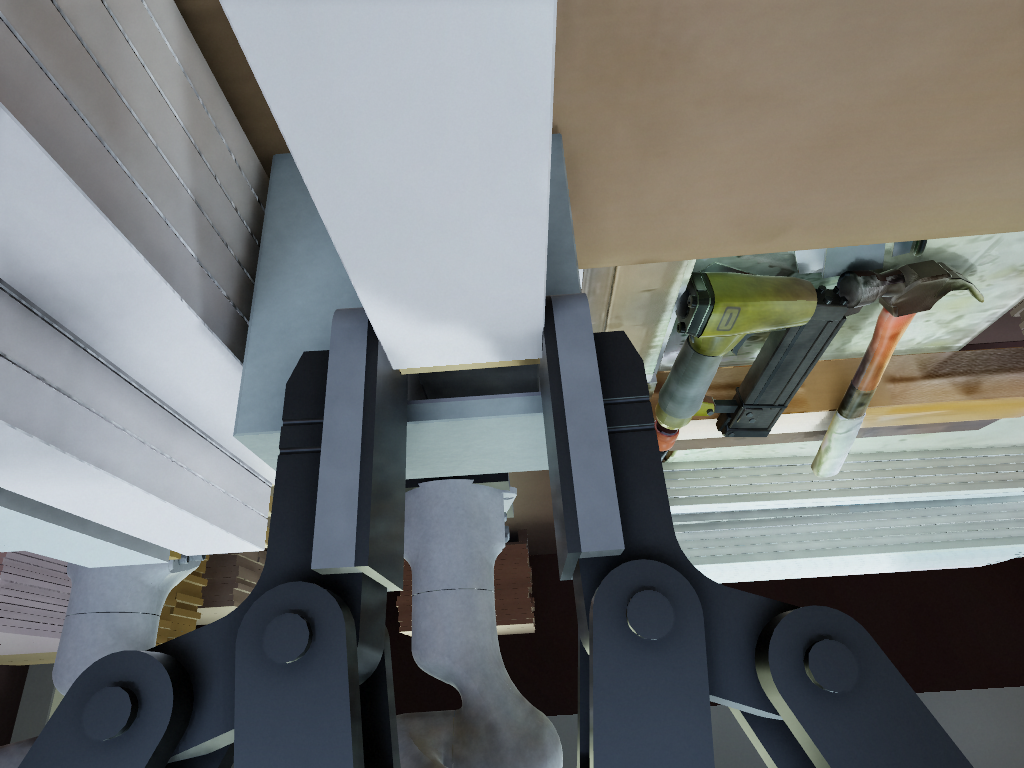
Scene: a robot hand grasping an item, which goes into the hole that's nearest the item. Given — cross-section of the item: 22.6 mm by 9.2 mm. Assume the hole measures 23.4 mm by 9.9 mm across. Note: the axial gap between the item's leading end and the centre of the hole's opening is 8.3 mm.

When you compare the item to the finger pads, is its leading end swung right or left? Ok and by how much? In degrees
0°
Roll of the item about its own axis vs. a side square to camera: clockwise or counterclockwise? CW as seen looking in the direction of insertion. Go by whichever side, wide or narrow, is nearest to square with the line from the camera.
Clockwise
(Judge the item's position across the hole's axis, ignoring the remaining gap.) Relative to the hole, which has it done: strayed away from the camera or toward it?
toward
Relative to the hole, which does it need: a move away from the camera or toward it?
away
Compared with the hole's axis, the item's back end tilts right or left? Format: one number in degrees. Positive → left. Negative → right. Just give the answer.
0
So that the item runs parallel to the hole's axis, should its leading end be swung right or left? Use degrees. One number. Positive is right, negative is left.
0
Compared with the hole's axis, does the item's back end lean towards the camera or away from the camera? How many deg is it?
Towards, 2°
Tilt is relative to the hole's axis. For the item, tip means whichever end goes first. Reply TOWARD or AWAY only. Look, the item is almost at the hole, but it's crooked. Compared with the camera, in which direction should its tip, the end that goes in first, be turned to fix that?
TOWARD
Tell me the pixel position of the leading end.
[470, 356]
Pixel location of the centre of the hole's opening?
[474, 370]
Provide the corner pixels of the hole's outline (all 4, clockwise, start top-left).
[407, 350], [538, 341], [543, 391], [407, 400]
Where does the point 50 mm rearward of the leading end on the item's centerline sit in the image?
[421, 107]
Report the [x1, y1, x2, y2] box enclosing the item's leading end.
[400, 338, 541, 375]
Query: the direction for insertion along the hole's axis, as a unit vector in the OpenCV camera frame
[0.04, 0.43, 0.90]
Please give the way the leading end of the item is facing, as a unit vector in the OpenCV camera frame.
[0.03, 0.40, 0.91]
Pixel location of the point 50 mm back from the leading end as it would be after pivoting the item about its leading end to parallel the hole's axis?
[415, 95]
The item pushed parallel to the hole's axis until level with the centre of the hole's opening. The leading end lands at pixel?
[474, 379]
